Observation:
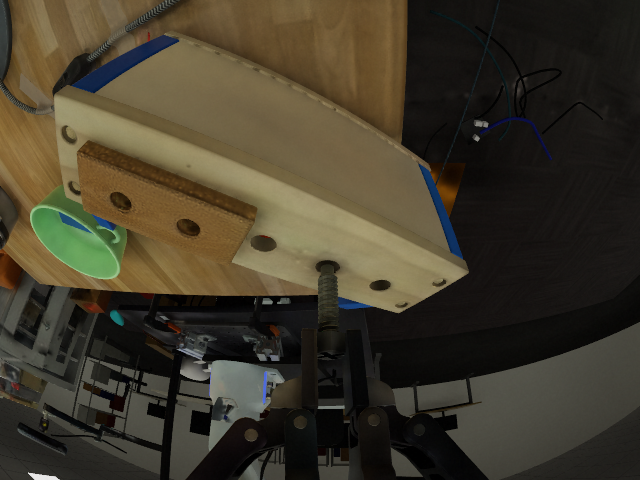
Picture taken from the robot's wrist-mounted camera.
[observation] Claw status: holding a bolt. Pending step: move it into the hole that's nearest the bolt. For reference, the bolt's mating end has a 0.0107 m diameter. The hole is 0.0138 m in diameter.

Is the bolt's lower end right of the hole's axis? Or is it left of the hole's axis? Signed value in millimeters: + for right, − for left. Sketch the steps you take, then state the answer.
Leading end at (327, 267), hole at (327, 267)
Gap along the axis ≈ 1.1 mm
Pushed straight in, it lands at (327, 265)
Its miss has a component of 0.1 px left
Scale that way ≈ 1.74 px/mm
Offset = 0.1 / 1.74 = 0.1 mm
=> -0.1

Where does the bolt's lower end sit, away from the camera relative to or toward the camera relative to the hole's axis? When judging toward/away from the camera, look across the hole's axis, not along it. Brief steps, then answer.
Leading end at (327, 267), hole at (327, 267)
Gap along the axis ≈ 1.1 mm
Pushed straight in, it lands at (327, 265)
Its miss has a component of 1.8 px toward the camera
Scale that way ≈ 0.97 px/mm
Offset = 1.8 / 0.97 = 1.9 mm
=> toward

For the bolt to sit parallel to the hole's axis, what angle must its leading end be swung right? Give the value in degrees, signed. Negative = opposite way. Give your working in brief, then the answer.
Leading end at (327, 267)
50 mm back along its center line: (329, 353)
If it were straight, that would be at (327, 352)
The difference has a component of 2.4 px right
At about 2.07 px/mm, that's 2.4 / 2.07 = 1.2 mm
Its back end leans asin(1.2 / 50) = 1° that way, so its leading end points left
=> 1
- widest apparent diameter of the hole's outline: 24 px
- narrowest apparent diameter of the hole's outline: 13 px
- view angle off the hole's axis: 56 degrees
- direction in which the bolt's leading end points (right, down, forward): [-0.01, -0.79, 0.61]
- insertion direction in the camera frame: [0.01, -0.77, 0.63]
